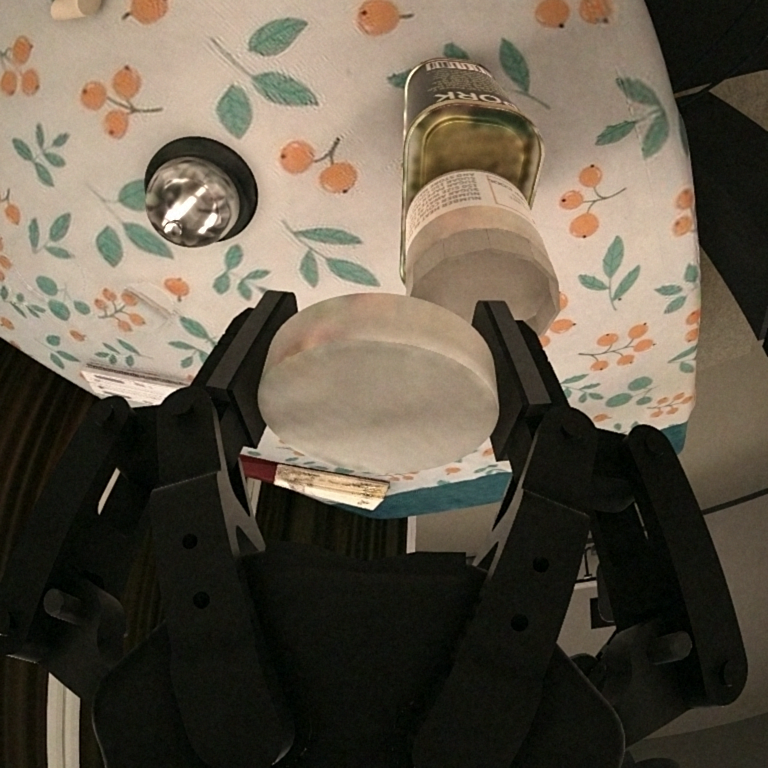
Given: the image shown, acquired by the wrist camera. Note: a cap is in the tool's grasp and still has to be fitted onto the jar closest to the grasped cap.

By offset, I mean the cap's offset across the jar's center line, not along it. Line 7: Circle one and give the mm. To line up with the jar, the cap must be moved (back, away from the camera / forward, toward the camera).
Back, away from the camera, 10.4 mm
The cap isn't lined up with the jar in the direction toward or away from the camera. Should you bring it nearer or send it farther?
Farther
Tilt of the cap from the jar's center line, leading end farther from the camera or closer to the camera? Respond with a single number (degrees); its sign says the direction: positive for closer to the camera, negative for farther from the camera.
-4
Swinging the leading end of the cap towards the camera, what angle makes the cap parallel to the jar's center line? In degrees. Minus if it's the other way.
4
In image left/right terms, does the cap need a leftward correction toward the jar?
No
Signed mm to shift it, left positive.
-29.1 mm
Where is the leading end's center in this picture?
(380, 379)
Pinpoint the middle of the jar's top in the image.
(484, 311)
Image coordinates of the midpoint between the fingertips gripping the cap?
(384, 322)
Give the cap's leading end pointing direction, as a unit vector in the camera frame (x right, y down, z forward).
[0.06, -0.80, 0.60]
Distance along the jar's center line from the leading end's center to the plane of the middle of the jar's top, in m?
0.0306 m
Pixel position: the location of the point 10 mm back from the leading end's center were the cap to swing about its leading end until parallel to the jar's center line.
(377, 415)
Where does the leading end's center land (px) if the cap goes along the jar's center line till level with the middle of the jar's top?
(385, 291)
